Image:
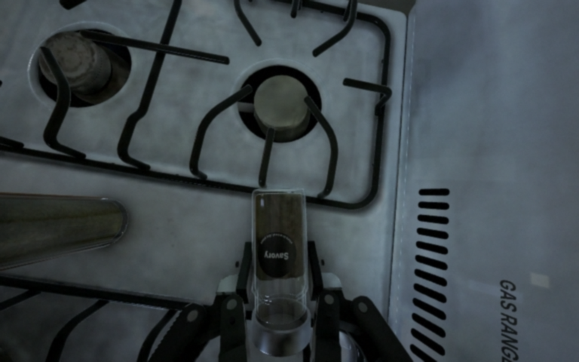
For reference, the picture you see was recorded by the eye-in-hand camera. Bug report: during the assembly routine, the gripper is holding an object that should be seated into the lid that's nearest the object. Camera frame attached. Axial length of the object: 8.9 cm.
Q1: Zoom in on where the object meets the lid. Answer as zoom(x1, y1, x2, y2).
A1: zoom(190, 152, 400, 362)
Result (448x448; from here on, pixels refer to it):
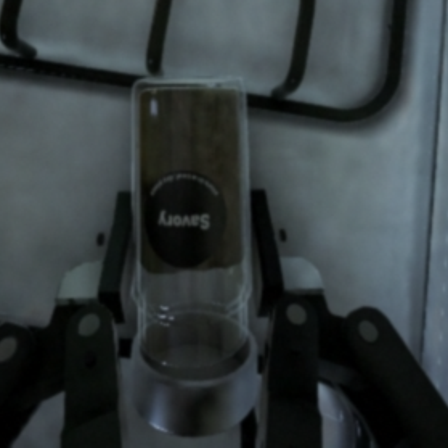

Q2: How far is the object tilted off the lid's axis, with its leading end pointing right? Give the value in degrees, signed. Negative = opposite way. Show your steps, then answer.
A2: Leading end at [193, 329]
50 mm back along its center line: [191, 184]
If it were straight, that would be at [199, 183]
The difference has a component of 7.8 px left
At about 2.65 px/mm, that's 7.8 / 2.65 = 2.9 mm
Its back end leans asin(2.9 / 50) = 3° that way, so its leading end points right
So: 3

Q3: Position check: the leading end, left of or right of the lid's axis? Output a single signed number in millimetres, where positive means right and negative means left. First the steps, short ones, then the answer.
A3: Leading end at [193, 329], lid at [195, 341]
Gap along the axis ≈ 4.8 mm
Pushed straight in, it lands at [192, 343]
Its miss has a component of 2.2 px left
Scale that way ≈ 2.79 px/mm
Offset = 2.2 / 2.79 = 0.8 mm
So: -0.8

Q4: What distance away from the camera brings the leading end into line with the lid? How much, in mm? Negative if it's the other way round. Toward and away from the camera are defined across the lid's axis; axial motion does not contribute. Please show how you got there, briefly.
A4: Leading end at [193, 329], lid at [195, 341]
Gap along the axis ≈ 4.8 mm
Pushed straight in, it lands at [192, 343]
Its miss has a component of 2.9 px closer to the camera
Scale that way ≈ 1.71 px/mm
Offset = 2.9 / 1.71 = 1.7 mm
So: 1.7

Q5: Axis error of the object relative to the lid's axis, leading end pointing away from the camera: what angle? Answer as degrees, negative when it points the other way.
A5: 2

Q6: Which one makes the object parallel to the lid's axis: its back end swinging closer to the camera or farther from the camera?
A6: farther

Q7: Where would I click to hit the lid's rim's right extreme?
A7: [250, 342]

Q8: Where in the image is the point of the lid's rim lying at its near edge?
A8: [193, 380]

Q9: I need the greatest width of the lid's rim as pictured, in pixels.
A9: 110 px

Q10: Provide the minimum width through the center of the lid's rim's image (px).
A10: 67 px

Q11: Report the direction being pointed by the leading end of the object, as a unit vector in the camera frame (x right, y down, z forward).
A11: [0.02, 0.99, -0.12]

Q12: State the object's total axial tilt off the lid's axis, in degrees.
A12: 4°
